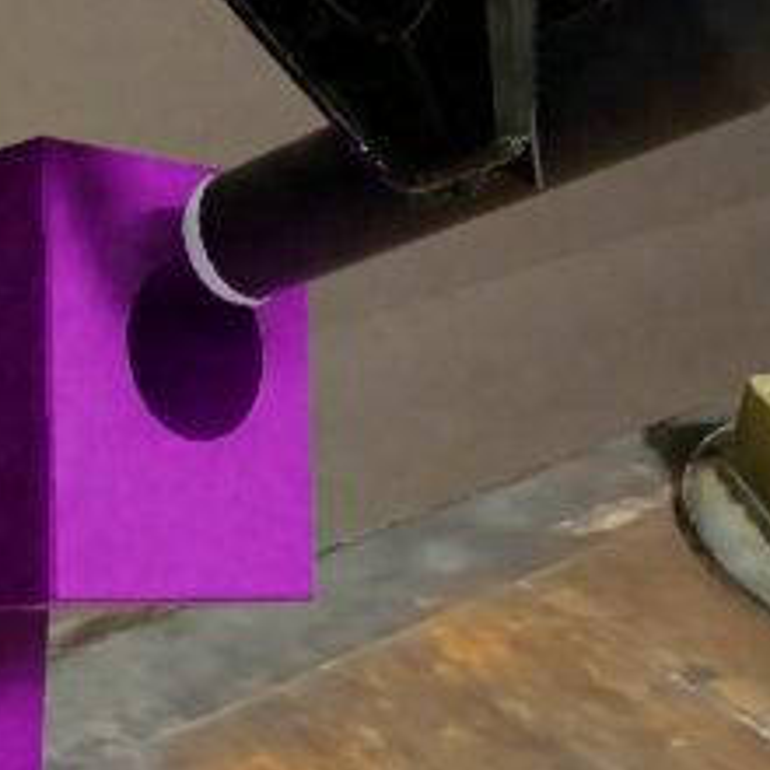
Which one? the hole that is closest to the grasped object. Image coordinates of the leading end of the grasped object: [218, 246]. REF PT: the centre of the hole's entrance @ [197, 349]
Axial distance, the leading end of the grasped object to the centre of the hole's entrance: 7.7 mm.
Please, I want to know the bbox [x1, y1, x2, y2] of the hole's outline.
[126, 255, 263, 442]
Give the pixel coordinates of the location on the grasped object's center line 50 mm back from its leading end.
[661, 63]
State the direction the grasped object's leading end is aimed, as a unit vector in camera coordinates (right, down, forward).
[-0.70, 0.18, 0.69]
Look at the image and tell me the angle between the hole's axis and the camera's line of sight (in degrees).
43.6 deg
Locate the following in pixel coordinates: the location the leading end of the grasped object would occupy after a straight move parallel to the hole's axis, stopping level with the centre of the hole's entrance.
[165, 258]
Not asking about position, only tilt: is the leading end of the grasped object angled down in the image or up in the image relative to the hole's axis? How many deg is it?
Down, 7.6 deg
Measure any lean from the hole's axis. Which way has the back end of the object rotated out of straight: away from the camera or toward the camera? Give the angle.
Away from the camera, 4.7°
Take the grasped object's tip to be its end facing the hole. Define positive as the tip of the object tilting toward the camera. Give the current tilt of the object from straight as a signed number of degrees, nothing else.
4.7
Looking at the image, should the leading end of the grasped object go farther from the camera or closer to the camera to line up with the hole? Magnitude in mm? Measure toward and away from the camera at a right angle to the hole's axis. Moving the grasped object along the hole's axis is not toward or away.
Farther, 1.9 mm
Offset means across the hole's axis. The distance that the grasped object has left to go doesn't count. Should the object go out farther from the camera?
Yes
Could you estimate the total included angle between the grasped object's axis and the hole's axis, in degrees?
9.0 deg
